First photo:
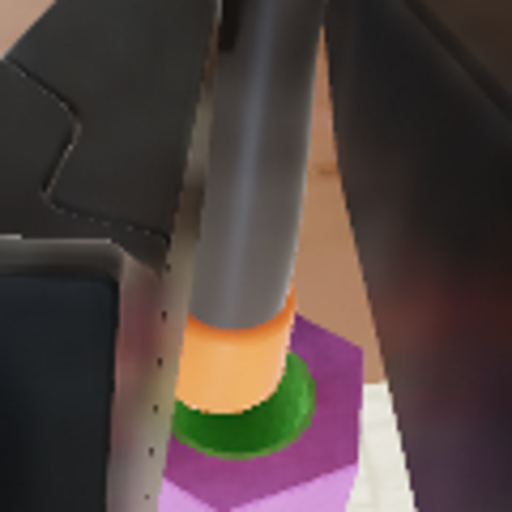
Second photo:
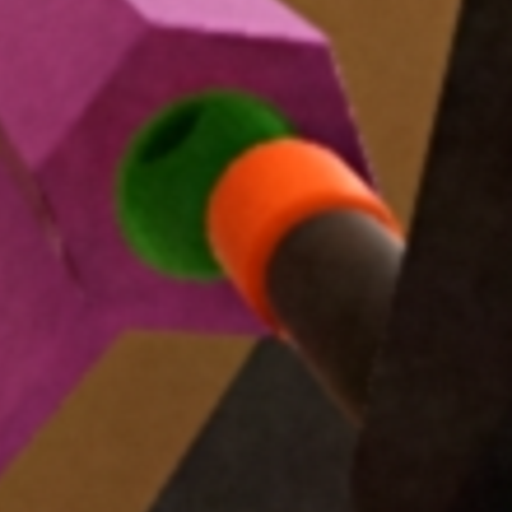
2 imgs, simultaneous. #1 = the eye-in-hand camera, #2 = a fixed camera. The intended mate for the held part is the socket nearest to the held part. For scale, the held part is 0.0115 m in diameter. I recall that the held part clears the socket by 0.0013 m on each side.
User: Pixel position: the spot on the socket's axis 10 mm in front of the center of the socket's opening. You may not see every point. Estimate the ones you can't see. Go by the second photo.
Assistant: (252, 232)
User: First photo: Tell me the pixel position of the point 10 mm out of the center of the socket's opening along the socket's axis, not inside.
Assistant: (245, 335)
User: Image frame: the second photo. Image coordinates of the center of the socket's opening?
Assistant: (213, 186)
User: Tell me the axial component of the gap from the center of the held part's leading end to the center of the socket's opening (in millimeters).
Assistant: 6.8 mm
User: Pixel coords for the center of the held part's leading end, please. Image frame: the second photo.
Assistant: (277, 208)
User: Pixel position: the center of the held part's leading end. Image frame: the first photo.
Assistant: (219, 371)
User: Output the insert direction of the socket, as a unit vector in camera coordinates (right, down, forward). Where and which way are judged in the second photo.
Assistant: [-0.24, -0.38, 0.90]
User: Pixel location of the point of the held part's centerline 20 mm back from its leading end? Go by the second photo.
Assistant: (368, 319)
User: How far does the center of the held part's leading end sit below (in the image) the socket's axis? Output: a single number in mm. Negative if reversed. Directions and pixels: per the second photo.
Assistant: -0.4
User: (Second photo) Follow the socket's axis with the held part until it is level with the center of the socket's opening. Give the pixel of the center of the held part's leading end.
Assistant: (249, 178)
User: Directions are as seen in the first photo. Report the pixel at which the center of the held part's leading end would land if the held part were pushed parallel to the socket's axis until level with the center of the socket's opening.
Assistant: (213, 410)
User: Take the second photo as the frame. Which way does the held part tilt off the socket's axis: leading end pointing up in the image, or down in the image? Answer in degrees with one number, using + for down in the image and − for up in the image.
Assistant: -1.1
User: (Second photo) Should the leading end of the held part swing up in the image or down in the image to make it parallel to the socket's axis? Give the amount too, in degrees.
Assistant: Down, 1.1°
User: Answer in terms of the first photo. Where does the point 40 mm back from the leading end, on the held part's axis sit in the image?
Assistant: (262, 56)
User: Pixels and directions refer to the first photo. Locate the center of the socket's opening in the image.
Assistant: (236, 394)
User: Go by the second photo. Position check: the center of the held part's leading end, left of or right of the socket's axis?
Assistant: Right
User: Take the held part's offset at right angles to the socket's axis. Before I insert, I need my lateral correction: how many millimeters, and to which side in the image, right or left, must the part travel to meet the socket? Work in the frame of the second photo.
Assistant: 2.9 mm, left
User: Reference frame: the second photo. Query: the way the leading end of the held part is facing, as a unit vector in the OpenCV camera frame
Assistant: [-0.22, -0.40, 0.89]
